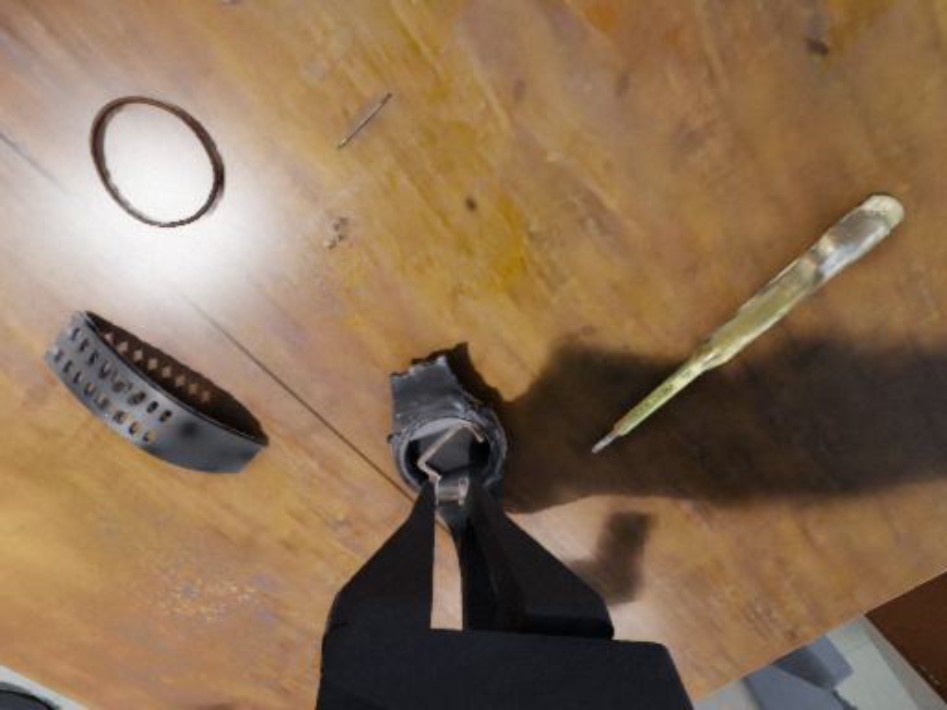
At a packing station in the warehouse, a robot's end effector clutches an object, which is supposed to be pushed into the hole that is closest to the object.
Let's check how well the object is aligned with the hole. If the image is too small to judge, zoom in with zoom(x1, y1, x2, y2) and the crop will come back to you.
zoom(350, 380, 540, 570)
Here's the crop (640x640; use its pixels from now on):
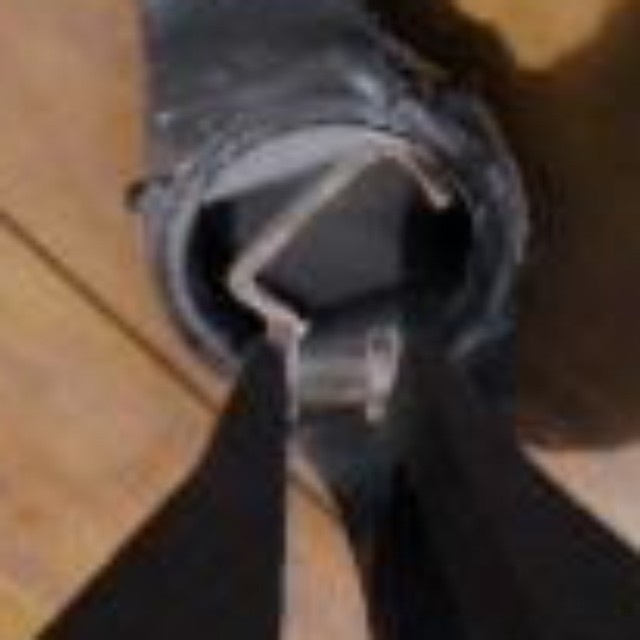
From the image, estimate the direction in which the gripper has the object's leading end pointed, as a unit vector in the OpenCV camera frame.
[-0.03, -0.58, 0.81]
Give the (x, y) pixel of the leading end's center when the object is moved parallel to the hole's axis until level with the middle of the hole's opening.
(332, 248)
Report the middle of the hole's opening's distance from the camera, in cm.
19.6 cm
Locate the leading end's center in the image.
(333, 359)
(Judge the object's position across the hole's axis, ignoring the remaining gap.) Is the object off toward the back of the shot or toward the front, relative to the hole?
Toward the front
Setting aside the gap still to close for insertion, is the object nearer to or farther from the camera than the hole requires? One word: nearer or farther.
nearer
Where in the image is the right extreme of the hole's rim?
(480, 258)
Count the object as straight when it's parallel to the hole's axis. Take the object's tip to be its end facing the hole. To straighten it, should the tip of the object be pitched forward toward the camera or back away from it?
The tip should be pitched back away from the camera.
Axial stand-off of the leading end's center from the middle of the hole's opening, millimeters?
20.9 mm
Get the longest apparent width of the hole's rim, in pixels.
293
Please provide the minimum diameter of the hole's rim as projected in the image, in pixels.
247
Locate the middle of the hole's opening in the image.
(334, 262)
